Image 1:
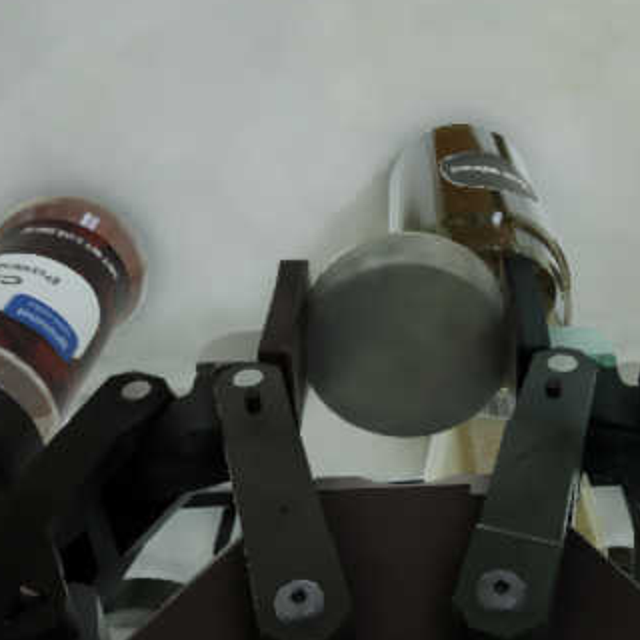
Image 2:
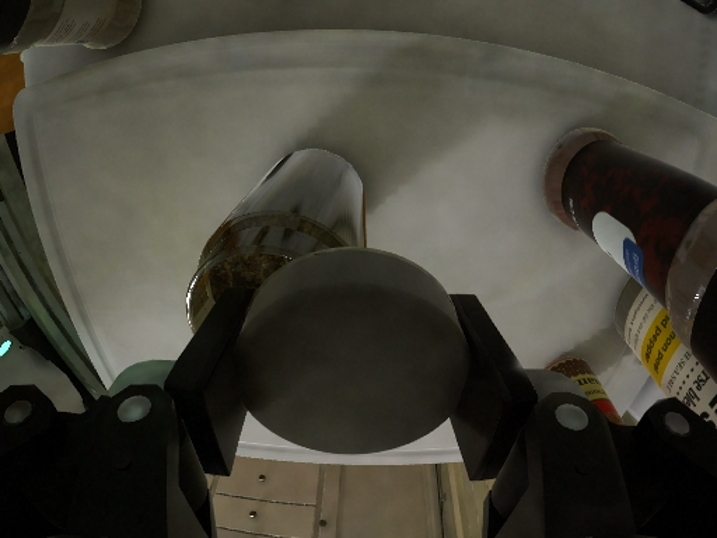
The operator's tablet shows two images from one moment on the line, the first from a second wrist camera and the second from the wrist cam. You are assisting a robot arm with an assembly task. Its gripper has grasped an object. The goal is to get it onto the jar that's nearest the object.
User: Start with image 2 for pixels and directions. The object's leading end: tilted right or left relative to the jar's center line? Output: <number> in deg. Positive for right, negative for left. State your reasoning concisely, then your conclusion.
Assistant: Leading end at (351, 344)
10 mm back along its center line: (351, 377)
If it were straight, that would be at (350, 379)
The difference has a component of 0.9 px right
At about 5.26 px/mm, that's 0.9 / 5.26 = 0.2 mm
Its tail end leans asin(0.2 / 10) = 1° that way, so its leading end points left
Final answer: -1

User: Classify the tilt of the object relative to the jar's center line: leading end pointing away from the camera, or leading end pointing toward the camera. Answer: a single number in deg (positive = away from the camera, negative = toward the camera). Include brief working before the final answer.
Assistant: If it were straight, the object would be seen about 42° from end-on
It's seen about 40° from end-on
Its tail end leans 42 - 40 = 2° toward the camera, so its leading end points away from the camera
Final answer: 2

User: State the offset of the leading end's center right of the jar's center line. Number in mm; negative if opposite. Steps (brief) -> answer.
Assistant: Leading end at (351, 344), jar at (268, 326)
Gap along the axis ≈ 2.5 mm
Pushed straight on, it lands at (351, 336)
Its miss has a component of 84.0 px right
Scale that way ≈ 4.64 px/mm
Offset = 84.0 / 4.64 = 18.1 mm
Final answer: 18.1

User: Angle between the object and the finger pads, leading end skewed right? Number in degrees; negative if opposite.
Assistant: 0
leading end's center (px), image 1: (406, 321)
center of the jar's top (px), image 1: (486, 318)
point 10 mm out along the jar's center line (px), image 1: (491, 340)
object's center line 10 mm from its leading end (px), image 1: (406, 345)
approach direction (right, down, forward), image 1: [-0.03, -0.42, 0.91]
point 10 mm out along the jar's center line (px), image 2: (258, 358)
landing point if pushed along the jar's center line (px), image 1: (406, 316)
